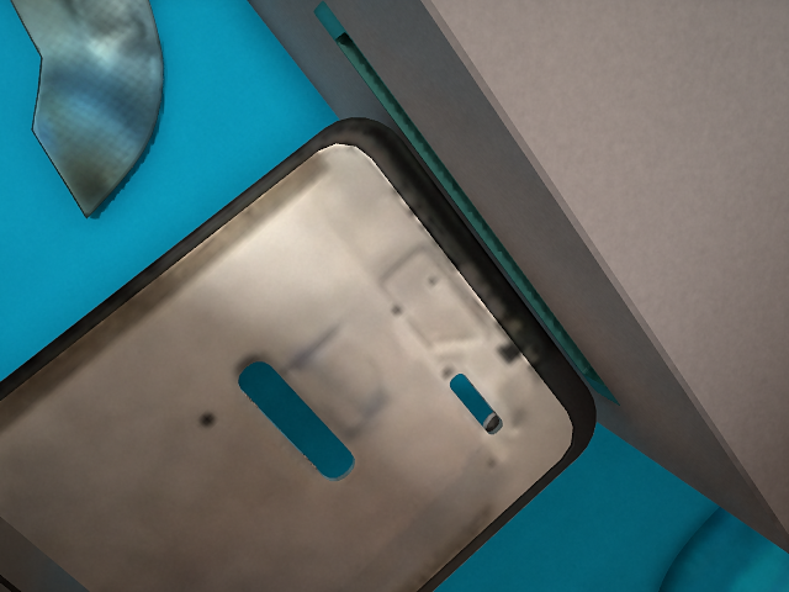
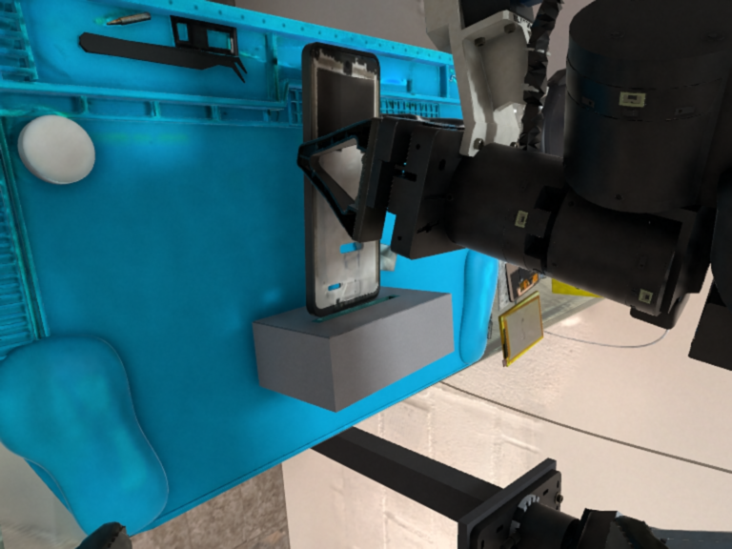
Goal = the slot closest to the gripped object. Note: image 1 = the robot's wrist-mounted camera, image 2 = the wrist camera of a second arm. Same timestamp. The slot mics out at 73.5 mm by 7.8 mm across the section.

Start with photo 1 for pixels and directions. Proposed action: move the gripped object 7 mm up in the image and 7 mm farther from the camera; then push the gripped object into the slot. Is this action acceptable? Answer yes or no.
No. That move goes the wrong way. Swing the gripped object's rear end 4° farther from the camera, pivoting on its leading end. Roll it 5° clockwise, as seen from its rear end. Shift the gripped object 7 mm up in the image and 7 mm closer to the camera. Then guide it straight in.
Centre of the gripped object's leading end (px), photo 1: [494, 270]
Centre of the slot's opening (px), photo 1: [481, 228]
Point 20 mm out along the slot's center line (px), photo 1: [390, 309]
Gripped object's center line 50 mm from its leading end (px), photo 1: [270, 468]
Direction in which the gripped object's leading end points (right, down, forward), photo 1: [0.75, -0.65, 0.14]
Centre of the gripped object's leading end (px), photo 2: [346, 307]
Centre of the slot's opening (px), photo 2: [359, 307]
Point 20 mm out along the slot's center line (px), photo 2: [356, 279]
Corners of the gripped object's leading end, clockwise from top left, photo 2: [310, 317], [369, 297], [377, 299], [318, 318]
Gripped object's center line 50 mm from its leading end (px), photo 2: [344, 235]
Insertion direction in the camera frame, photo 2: [0.08, 0.98, 0.17]
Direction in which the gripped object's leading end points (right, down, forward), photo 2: [0.01, 0.98, 0.19]
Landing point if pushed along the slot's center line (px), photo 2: [346, 309]
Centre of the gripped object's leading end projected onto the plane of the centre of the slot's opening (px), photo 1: [501, 263]

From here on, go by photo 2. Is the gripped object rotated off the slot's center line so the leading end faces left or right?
Left

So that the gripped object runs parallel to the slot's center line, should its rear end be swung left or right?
Left
